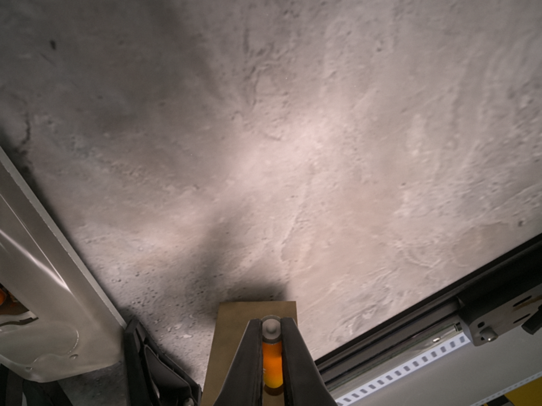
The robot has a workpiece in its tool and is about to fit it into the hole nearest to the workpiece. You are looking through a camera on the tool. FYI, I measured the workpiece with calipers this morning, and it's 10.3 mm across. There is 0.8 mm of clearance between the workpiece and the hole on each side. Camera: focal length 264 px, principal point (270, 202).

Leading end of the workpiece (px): (273, 375)
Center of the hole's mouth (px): (274, 380)
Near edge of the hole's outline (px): (275, 395)
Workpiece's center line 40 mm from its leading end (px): (271, 332)
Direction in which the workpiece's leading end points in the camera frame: [0.03, 0.78, 0.62]
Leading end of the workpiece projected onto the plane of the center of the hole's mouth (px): (274, 379)
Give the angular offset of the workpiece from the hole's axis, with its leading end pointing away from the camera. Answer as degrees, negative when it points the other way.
+3
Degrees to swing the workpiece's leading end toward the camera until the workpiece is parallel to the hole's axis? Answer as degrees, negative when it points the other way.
+3
